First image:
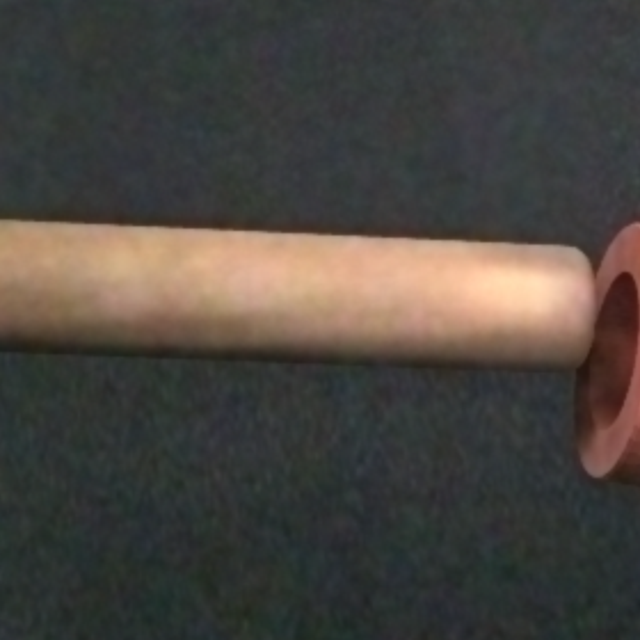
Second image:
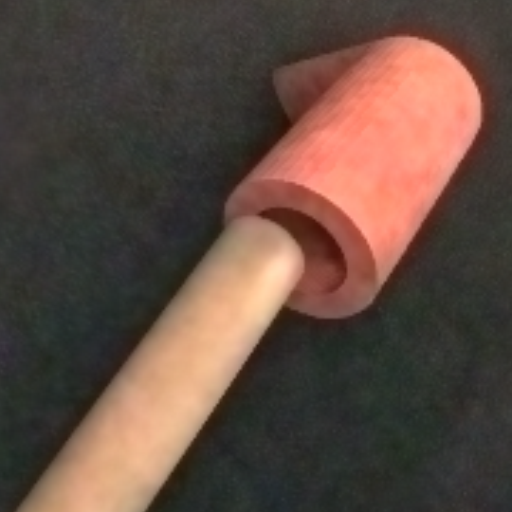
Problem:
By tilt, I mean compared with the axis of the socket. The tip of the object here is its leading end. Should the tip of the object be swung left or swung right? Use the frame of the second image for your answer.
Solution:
It should be swung right.

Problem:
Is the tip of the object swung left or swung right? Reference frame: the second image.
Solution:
It's swung left.

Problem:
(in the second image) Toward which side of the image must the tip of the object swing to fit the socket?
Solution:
Right

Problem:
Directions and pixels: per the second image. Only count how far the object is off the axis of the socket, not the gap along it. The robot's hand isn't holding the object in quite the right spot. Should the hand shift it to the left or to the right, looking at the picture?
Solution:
It should shift it to the right.

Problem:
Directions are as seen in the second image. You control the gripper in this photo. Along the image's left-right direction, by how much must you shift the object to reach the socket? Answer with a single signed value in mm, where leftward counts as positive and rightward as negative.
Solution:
-5 mm

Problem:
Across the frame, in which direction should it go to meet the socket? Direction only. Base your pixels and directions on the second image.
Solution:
right

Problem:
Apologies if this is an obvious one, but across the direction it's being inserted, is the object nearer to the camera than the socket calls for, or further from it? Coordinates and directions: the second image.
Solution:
nearer

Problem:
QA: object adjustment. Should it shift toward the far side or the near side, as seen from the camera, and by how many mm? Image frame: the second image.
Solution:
Far side, 2 mm

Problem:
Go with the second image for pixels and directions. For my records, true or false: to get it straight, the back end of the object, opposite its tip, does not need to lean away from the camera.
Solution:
True

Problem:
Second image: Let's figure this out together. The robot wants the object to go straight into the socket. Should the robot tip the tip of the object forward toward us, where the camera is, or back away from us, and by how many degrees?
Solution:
Back away from us, 6 degrees.

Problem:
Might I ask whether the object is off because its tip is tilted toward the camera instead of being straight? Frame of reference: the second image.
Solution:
Yes
